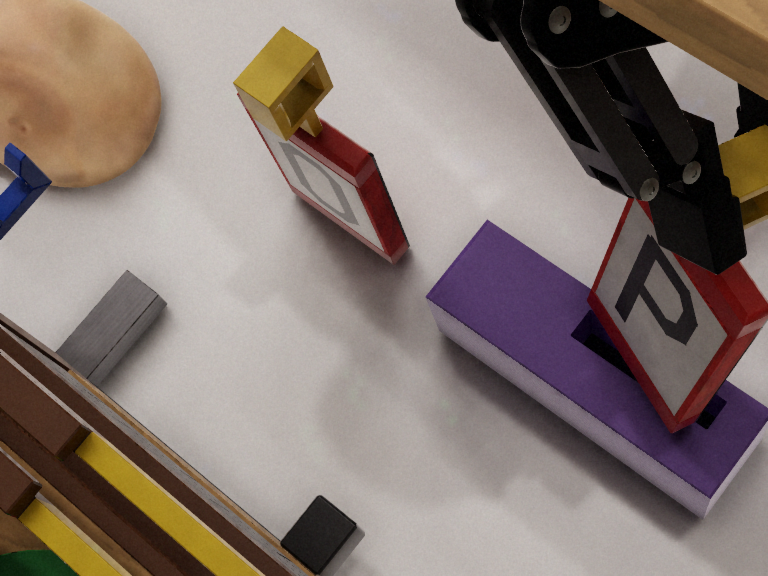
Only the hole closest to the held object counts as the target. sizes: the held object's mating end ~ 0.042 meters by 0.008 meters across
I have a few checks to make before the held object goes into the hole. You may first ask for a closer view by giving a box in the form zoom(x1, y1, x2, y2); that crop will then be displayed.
zoom(348, 150, 768, 570)
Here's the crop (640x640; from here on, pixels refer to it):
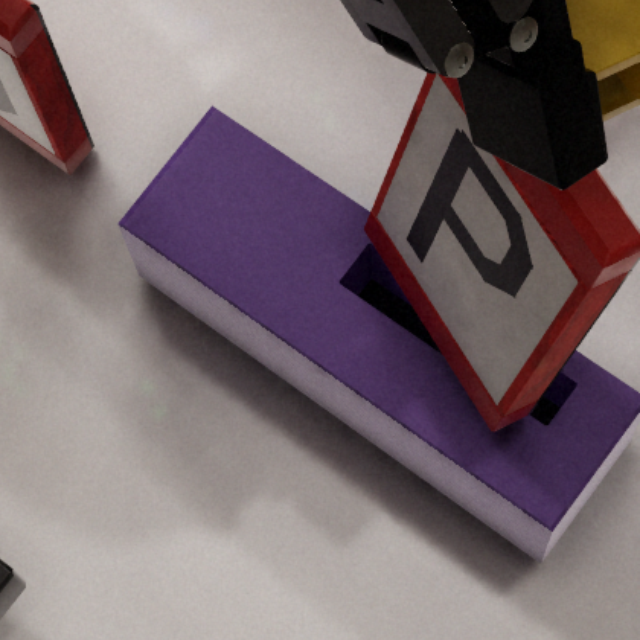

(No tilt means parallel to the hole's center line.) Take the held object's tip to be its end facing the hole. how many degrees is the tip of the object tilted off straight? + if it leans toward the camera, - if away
+8°

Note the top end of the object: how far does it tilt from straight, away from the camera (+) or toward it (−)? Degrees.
8°

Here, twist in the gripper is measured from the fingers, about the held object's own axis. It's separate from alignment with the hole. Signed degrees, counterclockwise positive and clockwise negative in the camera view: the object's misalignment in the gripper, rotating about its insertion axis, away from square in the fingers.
-8°

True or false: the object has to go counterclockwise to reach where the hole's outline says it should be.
True.

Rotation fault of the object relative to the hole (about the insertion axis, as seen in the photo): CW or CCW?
CW

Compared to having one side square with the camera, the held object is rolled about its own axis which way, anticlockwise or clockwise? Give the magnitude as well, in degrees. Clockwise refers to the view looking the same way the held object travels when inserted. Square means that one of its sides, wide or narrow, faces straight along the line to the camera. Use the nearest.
clockwise, 33 degrees

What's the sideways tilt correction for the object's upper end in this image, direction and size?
Left, 11°

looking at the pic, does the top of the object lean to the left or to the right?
right

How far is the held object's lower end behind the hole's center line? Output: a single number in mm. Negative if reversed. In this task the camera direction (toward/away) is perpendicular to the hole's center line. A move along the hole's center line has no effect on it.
0.9

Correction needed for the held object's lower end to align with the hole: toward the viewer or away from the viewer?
toward

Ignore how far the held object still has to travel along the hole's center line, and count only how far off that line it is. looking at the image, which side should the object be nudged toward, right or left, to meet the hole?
right

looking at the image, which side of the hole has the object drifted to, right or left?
left
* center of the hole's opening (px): [456, 332]
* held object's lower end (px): [444, 320]
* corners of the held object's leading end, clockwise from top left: [361, 230], [400, 212], [530, 414], [490, 434]
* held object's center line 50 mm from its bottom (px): [515, 189]
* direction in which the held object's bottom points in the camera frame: [-0.04, 0.44, 0.90]
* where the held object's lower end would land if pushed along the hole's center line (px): [444, 326]
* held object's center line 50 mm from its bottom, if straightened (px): [449, 227]
